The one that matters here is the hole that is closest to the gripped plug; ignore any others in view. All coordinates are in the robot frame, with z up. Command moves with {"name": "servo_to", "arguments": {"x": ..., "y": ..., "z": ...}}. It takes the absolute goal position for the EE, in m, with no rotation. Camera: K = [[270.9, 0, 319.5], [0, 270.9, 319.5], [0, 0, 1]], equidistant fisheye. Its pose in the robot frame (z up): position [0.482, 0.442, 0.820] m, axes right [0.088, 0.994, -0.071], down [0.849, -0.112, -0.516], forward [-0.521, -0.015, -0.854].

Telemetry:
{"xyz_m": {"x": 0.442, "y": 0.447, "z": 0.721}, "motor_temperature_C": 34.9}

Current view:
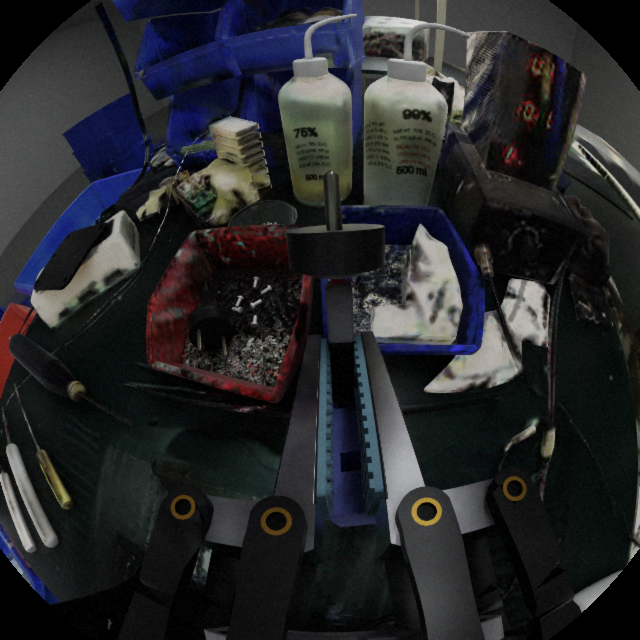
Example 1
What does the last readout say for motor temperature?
34.9 C

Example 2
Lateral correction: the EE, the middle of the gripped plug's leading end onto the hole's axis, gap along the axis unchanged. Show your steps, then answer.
Now at {"x": 0.442, "y": 0.447, "z": 0.721}
Move by {"x": -0.002, "y": 0.000, "z": -0.001}
x: 0.442 - 0.002 = 0.440
y: 0.447 + 0.000 = 0.447
z: 0.721 - 0.001 = 0.720
=> {"name": "servo_to", "arguments": {"x": 0.440, "y": 0.447, "z": 0.720}}

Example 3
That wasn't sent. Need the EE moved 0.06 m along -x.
{"name": "servo_to", "arguments": {"x": 0.382, "y": 0.447, "z": 0.721}}
